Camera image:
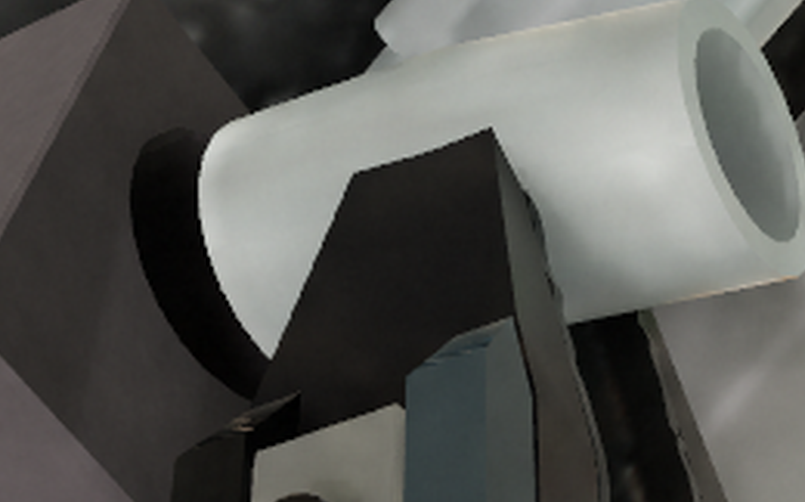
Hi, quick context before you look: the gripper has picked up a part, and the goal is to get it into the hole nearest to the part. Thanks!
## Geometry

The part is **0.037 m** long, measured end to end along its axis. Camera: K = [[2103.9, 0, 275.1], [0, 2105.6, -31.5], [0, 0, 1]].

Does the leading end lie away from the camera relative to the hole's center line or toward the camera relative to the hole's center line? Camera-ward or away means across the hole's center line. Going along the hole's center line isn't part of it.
toward
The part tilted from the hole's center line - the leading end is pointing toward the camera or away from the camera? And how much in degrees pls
away, 1°
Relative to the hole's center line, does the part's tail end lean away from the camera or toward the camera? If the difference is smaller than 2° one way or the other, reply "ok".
ok
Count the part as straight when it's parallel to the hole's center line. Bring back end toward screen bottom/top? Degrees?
Toward screen top, 5°
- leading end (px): (288, 252)
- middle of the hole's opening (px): (230, 268)
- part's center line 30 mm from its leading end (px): (654, 159)
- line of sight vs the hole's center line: 54°
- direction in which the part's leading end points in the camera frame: [-0.79, 0.28, 0.55]
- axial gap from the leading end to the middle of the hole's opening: 6.6 mm
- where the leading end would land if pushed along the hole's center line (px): (219, 278)
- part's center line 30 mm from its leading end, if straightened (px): (646, 122)
